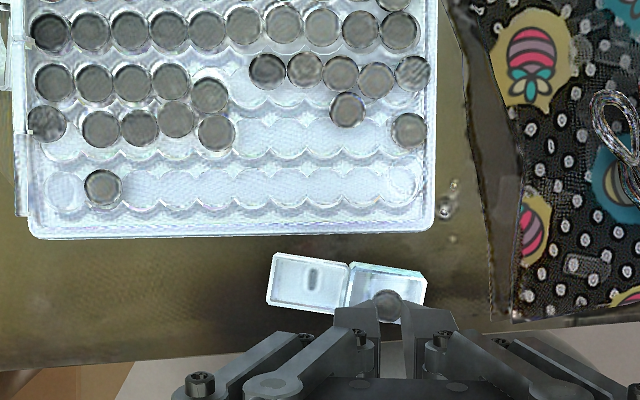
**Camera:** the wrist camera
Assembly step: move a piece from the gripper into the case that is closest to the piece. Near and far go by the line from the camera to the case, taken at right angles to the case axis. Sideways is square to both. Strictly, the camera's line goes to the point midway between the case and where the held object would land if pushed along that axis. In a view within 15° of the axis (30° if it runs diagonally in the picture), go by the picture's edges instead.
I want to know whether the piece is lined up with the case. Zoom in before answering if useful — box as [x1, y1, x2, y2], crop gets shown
[330, 220, 470, 360]
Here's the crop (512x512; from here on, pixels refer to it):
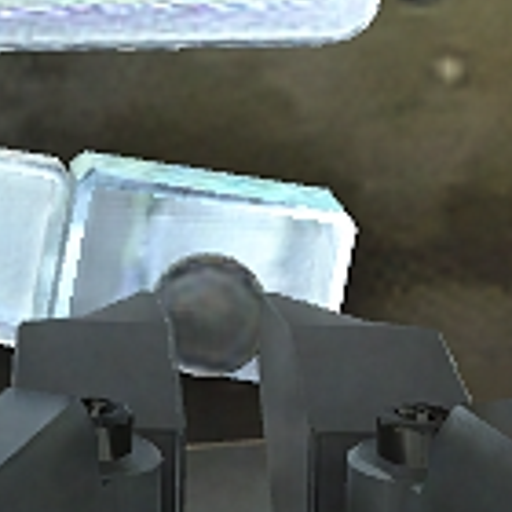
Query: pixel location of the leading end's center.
(207, 310)
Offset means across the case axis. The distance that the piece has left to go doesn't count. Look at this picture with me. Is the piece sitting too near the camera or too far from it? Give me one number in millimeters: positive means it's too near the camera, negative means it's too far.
-2.1 mm
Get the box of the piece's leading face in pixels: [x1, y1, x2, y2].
[147, 251, 268, 370]
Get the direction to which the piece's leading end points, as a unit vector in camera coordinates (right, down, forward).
[0.05, -0.05, 1.00]
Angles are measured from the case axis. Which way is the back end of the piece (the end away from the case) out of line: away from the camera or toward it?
Toward it
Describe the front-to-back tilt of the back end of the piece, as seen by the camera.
Leaning toward the camera
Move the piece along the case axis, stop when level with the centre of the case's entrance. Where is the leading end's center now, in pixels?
(204, 304)
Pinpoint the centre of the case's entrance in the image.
(203, 282)
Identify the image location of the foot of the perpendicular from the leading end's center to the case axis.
(206, 287)
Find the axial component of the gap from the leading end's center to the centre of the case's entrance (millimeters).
1.9
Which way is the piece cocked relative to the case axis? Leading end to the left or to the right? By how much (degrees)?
3° right
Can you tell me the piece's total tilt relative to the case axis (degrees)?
8
